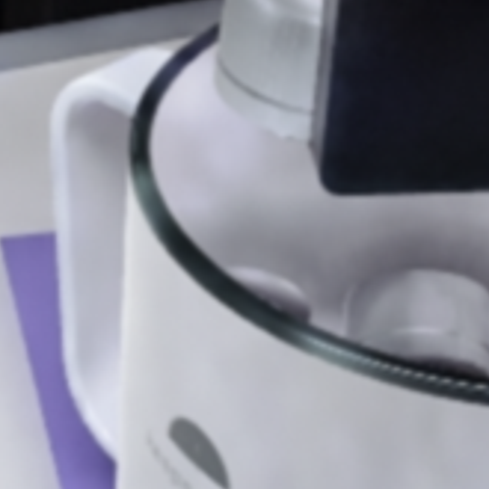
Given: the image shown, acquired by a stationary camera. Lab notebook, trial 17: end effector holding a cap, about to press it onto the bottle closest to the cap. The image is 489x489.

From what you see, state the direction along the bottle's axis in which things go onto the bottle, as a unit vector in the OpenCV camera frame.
[-0.02, 0.82, 0.57]

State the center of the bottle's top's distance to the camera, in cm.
21.7 cm

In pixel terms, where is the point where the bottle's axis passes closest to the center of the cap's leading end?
(265, 53)

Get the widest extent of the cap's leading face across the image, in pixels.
207

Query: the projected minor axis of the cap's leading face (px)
102

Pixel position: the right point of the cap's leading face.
(418, 106)

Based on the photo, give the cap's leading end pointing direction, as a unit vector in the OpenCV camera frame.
[-0.08, 0.83, 0.56]

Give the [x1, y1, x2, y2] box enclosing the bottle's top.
[176, 267, 310, 351]

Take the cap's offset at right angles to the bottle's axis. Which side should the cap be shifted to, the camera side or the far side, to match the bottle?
The far side, 6.9 mm.

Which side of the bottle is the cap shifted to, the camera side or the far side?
The camera side, 6.9 mm.

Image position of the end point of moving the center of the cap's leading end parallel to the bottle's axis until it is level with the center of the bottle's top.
(287, 350)

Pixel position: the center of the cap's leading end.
(314, 91)

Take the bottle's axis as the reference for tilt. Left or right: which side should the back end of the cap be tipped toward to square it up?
Left

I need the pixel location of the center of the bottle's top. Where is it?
(243, 308)
